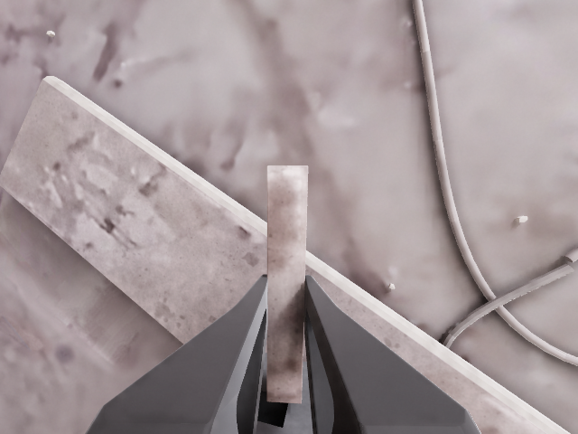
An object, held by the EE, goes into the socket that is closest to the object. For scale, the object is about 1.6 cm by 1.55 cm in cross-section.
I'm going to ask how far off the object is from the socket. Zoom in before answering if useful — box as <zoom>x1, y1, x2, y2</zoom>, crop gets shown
<zoom>140, 224, 350, 434</zoom>
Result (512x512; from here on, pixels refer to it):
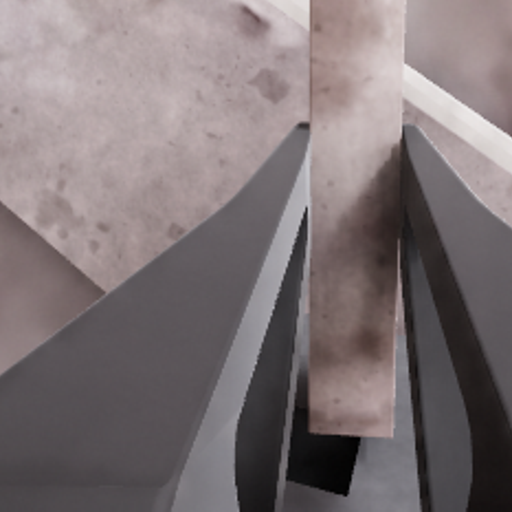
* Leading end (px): [352, 402]
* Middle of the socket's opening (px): [313, 446]
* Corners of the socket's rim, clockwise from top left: [284, 403], [364, 424], [347, 497], [256, 471]
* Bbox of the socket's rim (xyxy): [256, 403, 364, 497]
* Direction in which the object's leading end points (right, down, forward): [-0.02, 0.99, 0.17]
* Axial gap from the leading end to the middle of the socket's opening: 8 mm
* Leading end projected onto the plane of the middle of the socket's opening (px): [348, 440]
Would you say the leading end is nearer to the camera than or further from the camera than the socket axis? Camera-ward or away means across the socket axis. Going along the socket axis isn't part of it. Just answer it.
Further
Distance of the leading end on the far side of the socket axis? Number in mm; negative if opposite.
3
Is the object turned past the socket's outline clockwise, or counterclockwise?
counterclockwise
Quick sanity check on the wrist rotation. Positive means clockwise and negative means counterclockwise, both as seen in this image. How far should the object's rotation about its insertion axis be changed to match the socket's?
9°
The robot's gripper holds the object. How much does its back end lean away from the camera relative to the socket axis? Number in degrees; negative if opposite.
-4
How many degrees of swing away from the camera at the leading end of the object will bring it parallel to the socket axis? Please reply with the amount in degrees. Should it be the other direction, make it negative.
-4
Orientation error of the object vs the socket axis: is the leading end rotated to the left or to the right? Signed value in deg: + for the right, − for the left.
5
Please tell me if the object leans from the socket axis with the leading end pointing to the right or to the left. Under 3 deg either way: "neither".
Right
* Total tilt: 7 deg
